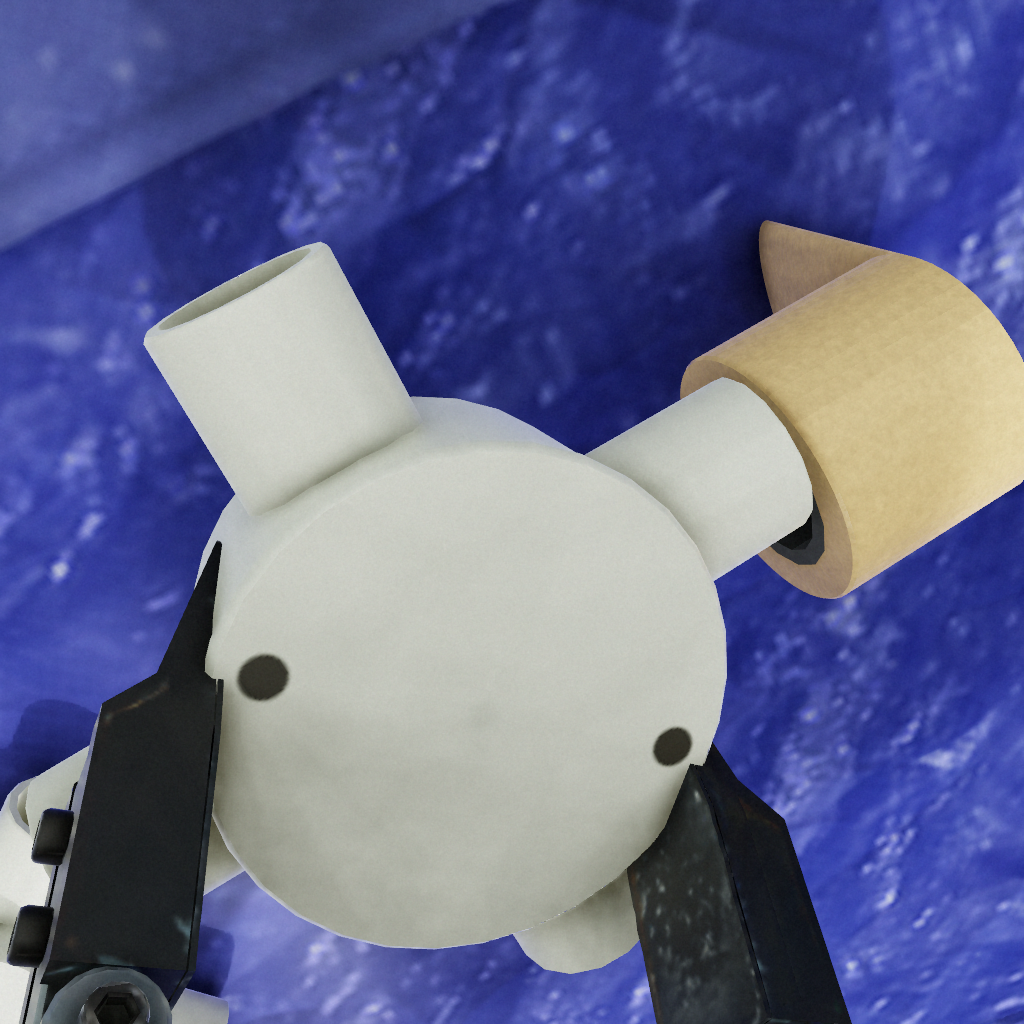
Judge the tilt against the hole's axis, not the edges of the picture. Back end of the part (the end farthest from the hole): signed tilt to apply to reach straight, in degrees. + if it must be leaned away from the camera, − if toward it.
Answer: -2°

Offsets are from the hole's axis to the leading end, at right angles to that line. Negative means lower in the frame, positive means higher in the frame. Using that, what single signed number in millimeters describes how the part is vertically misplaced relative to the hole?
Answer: +4.0 mm

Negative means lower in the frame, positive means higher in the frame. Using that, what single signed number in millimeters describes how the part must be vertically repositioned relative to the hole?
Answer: -4.0 mm

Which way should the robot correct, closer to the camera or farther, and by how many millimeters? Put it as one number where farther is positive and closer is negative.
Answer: +14.2 mm

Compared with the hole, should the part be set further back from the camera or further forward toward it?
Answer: Further back

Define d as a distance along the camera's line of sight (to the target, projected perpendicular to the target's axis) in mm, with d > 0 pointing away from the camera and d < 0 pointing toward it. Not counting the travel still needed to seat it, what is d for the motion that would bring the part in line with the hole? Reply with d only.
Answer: 14.2
